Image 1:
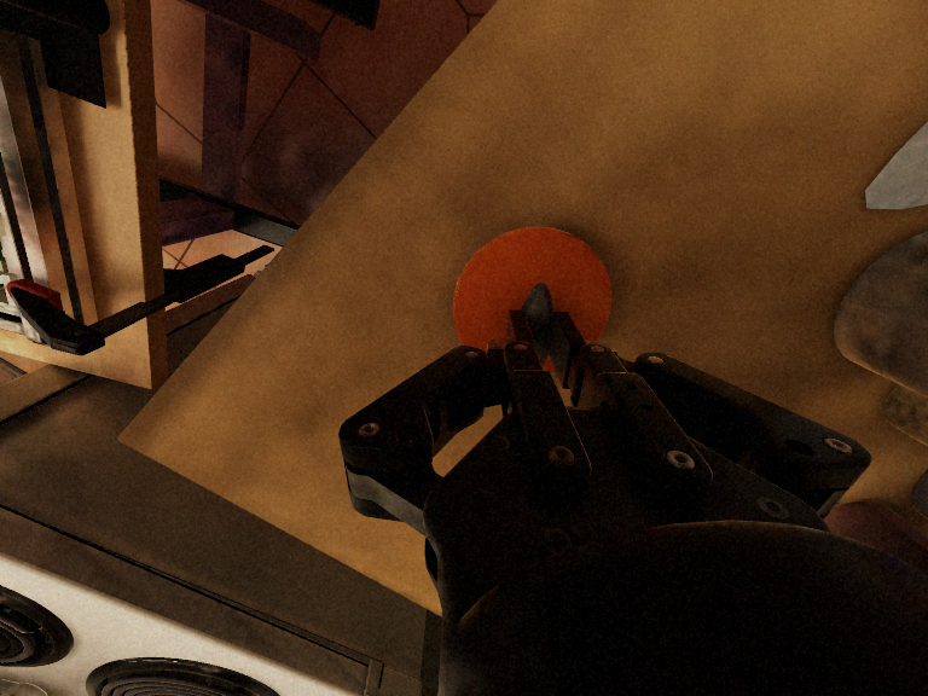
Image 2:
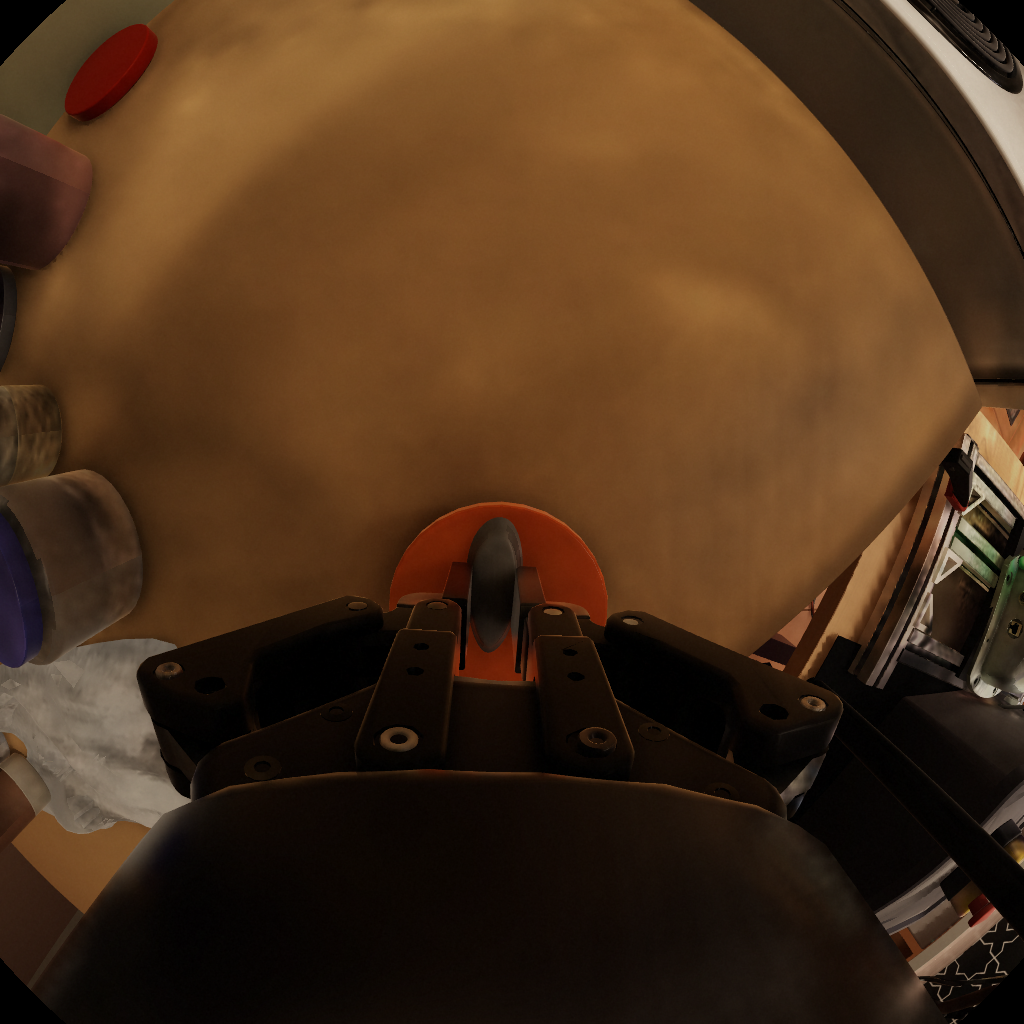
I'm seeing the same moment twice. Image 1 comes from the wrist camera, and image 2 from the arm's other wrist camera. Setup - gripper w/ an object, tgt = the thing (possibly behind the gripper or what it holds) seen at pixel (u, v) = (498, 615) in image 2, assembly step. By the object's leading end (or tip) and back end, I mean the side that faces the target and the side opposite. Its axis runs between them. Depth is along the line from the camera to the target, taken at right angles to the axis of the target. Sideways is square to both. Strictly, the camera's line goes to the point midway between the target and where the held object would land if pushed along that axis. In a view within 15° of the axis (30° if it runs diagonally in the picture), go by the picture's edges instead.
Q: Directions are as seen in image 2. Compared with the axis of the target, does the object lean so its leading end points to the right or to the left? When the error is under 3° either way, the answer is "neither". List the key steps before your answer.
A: Leading end at [493, 588]
10 mm back along its center line: [493, 600]
If it were straight, that would be at [492, 600]
The difference has a component of 0.3 px to the right
At about 3.12 px/mm, that's 0.3 / 3.12 = 0.1 mm
Its back end leans asin(0.1 / 10) = 1° that way, so its leading end points to the left
Answer: neither
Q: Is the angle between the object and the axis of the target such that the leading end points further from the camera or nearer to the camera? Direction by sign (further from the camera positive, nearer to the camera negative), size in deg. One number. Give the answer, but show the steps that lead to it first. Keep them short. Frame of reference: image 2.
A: If it were straight, the object would be seen about 21° from end-on
It's seen about 22° from end-on
Its back end leans 22 - 21 = 1° further from the camera, so its leading end points nearer to the camera
Answer: -1
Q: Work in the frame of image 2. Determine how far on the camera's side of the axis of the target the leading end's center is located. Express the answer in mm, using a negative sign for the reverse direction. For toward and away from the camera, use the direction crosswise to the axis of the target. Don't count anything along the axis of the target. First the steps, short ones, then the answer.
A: Image 2: leading end at [493, 588], target at [498, 615]
Image 1: leading end at [534, 331], target at [531, 311]
Let g be the gap along the axis, d the offset away from image 2's camera, and s the offset to the right in image 2
s ≈ -1.9 mm
In image 2 it looks -9.0 mm out along the axis: 0.41 g + 0.91 d + 0.01 s = -9.0
In image 1 it looks 9.4 mm out along the axis: 0.4 g - 0.8 d - 0.44 s = 9.4
Solving: g = 0.9 mm, d = -10.3 mm
Answer: 10.3
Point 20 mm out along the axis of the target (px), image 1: [539, 328]
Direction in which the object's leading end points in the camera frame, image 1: [0.02, -0.43, 0.90]
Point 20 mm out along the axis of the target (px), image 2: [497, 641]
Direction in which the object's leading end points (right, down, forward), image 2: [-0.02, -0.22, 0.97]
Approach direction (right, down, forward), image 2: [-0.01, -0.20, 0.98]
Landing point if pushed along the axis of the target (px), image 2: [493, 588]
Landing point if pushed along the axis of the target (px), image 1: [533, 331]
